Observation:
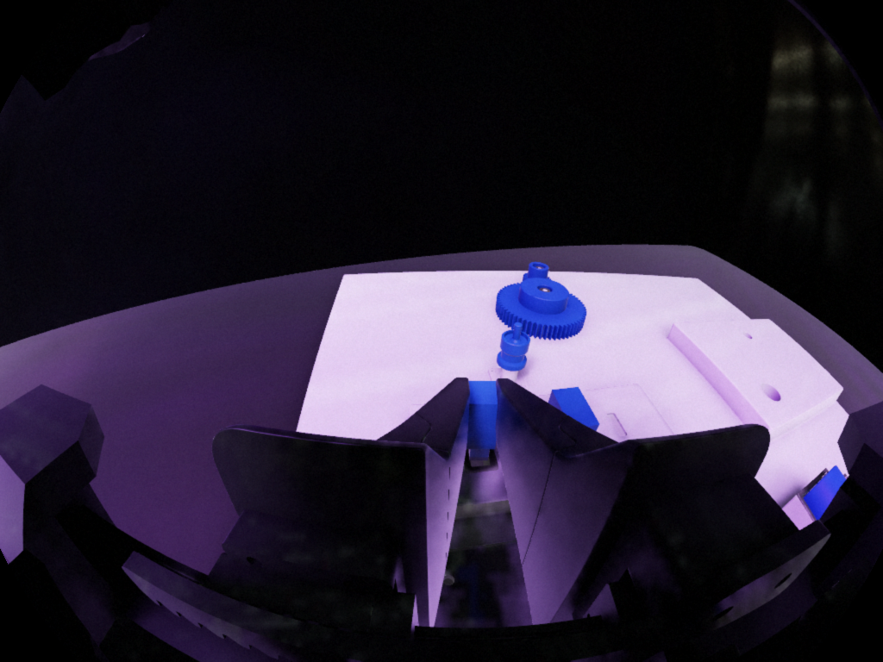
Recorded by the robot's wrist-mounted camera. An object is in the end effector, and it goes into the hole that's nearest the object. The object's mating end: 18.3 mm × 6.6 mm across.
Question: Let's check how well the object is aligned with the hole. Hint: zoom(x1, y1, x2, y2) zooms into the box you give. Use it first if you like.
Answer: zoom(410, 350, 560, 500)
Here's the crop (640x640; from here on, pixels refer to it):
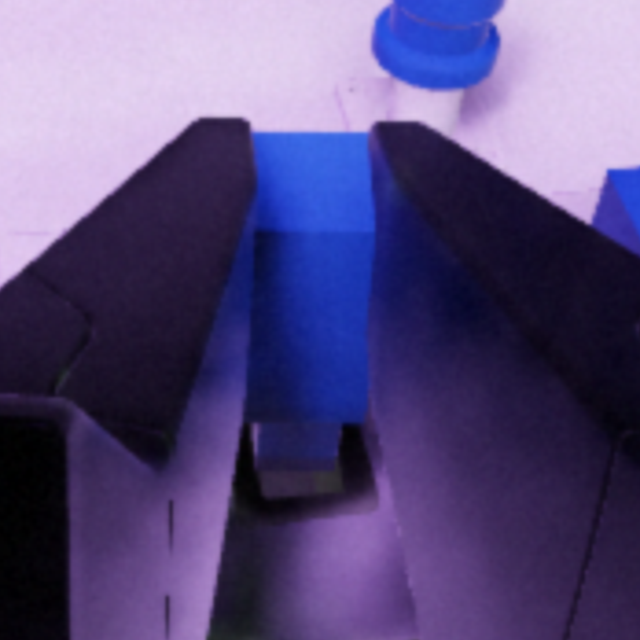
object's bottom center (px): (290, 381)
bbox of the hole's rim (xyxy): [227, 324, 349, 500]
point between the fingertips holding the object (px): (294, 187)
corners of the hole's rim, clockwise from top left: (227, 330), (306, 324), (349, 491), (262, 500)
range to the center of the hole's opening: 13.2 cm
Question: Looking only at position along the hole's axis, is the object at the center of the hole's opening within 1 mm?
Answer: no
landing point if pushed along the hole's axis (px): (282, 425)
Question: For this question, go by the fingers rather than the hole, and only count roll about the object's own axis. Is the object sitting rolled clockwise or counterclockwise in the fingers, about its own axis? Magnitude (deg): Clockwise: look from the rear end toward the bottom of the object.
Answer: 1° counterclockwise
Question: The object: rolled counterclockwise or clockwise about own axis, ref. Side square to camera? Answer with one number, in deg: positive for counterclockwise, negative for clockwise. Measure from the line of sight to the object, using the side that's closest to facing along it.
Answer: 8
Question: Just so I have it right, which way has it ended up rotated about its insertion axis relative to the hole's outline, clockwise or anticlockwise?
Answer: Clockwise
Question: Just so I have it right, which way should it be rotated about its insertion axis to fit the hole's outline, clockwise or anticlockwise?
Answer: Anticlockwise
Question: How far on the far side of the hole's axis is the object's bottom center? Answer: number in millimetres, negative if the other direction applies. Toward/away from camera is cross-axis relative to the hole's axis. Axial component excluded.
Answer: -2.0
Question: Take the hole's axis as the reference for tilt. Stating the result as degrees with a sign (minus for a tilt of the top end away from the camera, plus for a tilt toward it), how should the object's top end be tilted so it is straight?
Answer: -5°
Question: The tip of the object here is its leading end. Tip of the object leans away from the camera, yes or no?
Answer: Yes
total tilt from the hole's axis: 5°
